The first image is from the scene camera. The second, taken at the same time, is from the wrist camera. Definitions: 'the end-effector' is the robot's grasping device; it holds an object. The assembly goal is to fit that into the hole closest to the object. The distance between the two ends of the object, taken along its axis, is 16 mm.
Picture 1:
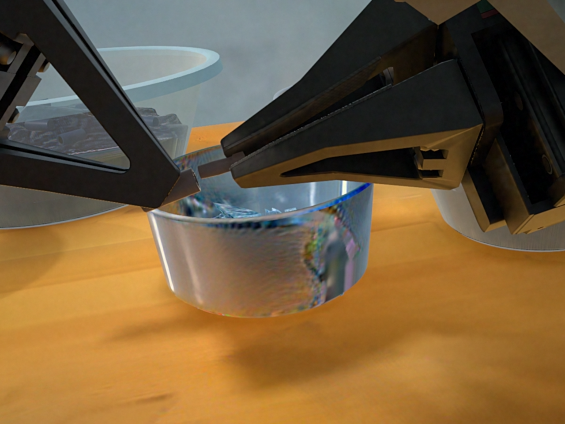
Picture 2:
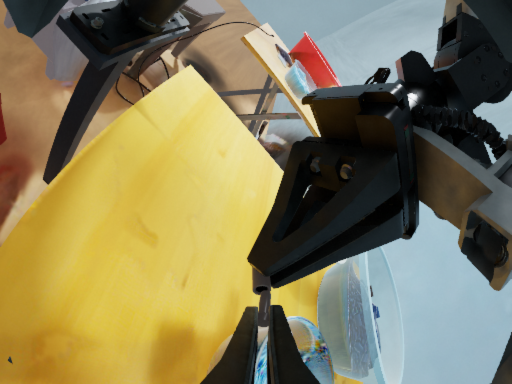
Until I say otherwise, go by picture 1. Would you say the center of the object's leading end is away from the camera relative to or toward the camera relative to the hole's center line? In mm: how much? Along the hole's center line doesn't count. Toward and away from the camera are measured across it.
1 mm away

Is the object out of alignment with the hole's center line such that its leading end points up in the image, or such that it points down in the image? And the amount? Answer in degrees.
5° up

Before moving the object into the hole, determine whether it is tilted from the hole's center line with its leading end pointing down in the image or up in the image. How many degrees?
5° up
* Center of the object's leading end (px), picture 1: [199, 172]
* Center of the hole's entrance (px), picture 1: [195, 179]
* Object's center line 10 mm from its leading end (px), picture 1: [228, 164]
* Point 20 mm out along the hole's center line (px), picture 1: [251, 158]
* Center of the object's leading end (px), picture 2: [265, 293]
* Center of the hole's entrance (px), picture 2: [261, 290]
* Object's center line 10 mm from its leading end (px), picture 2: [264, 311]
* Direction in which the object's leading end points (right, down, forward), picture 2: [0.10, -0.49, 0.87]
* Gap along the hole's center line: 2 mm
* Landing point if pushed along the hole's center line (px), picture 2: [265, 290]
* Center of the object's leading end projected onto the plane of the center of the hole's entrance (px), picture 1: [194, 174]
